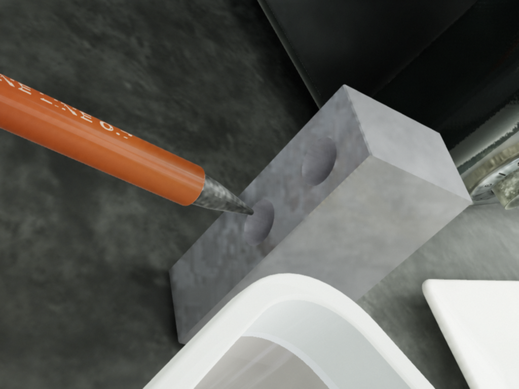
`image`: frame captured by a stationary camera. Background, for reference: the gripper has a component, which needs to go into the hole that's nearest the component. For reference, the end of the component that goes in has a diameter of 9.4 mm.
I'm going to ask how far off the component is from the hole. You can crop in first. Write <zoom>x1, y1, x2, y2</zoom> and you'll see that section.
<zoom>160, 160, 310, 310</zoom>
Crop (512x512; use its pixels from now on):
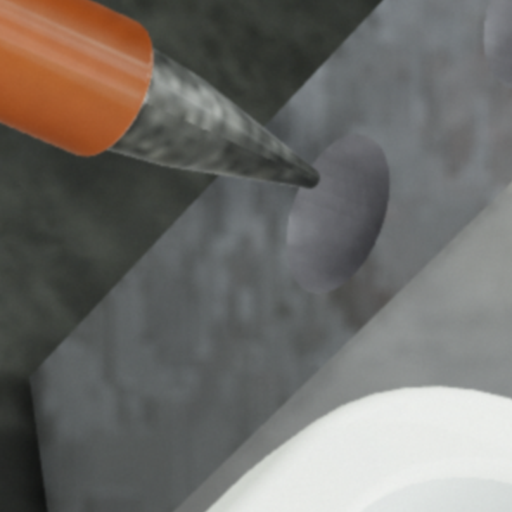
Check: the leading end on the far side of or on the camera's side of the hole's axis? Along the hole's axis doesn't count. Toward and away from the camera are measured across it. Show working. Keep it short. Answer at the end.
Leading end at (316, 181), hole at (337, 213)
Gap along the axis ≈ 1.1 mm
Pushed straight in, it lands at (326, 185)
Its miss has a component of 19.7 px away from the camera
Scale that way ≈ 6.35 px/mm
Offset = 19.7 / 6.35 = 3.1 mm
Answer: Far side
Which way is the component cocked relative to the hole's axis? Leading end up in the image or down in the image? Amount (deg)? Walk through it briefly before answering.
Leading end at (316, 181)
30 mm back along its center line: (34, 56)
If it were straight, that would be at (23, 72)
The difference has a component of 18.8 px up in the image
At about 12.42 px/mm, that's 18.8 / 12.42 = 1.5 mm
Its back end leans asin(1.5 / 30) = 3° that way, so its leading end points down in the image
Answer: 3° down
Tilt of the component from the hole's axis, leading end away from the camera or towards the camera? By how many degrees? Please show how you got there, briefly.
If it were straight, the component would be seen about 57° from end-on
It's seen about 56° from end-on
Its back end leans 57 - 56 = 1° towards the camera, so its leading end points away from the camera
Answer: 1° away
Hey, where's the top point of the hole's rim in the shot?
(365, 134)
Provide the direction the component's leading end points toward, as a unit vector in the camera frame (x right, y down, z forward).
[0.75, 0.35, 0.56]
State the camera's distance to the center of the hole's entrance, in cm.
24.3 cm
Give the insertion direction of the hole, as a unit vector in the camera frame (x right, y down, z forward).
[0.78, 0.31, 0.54]
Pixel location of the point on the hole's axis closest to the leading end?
(327, 209)
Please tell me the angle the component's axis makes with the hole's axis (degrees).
3
